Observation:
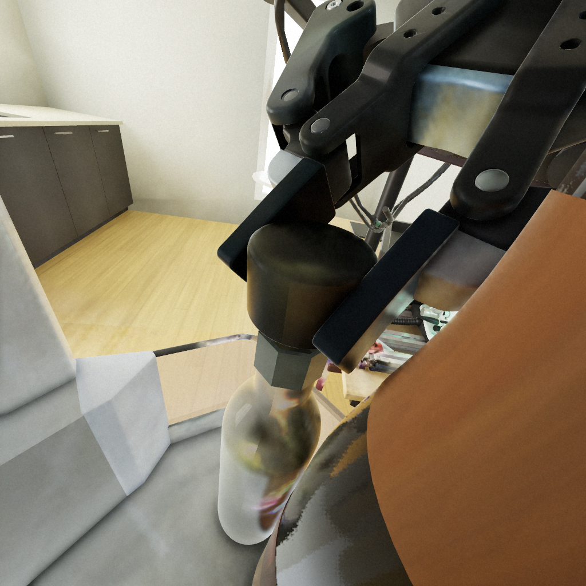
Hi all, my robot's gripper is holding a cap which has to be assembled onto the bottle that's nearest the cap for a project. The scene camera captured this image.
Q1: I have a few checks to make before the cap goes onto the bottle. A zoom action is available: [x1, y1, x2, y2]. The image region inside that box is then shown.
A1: [200, 190, 410, 400]
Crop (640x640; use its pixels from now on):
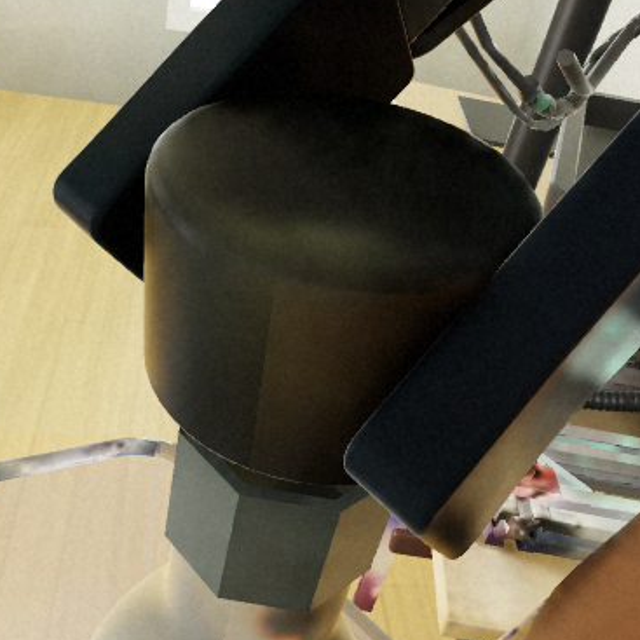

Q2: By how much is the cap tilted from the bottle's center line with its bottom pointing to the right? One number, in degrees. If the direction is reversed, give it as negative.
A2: 2.1

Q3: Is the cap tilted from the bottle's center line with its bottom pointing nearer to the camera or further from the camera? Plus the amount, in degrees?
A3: further, 5.1°

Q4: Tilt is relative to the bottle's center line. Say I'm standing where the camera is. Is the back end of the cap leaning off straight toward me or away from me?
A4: Toward

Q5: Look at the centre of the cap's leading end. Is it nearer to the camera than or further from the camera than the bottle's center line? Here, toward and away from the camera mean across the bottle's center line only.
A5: nearer

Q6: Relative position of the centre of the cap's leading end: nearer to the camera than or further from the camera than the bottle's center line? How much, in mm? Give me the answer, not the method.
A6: nearer, 5.0 mm

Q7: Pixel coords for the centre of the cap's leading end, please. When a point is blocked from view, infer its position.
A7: x=312, y=357

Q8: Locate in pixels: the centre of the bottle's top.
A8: x=294, y=418

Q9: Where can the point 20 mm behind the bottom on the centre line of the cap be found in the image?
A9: x=352, y=165

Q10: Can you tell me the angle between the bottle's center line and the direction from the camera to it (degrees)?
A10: 48.5°

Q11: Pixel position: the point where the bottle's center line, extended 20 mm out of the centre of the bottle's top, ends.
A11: x=334, y=261

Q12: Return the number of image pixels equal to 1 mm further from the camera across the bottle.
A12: 6.2

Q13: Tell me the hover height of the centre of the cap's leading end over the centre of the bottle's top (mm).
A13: 12.3 mm

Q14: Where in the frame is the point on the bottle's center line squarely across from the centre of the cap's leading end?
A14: x=317, y=327

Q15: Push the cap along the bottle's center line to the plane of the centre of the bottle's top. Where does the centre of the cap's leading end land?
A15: x=288, y=450
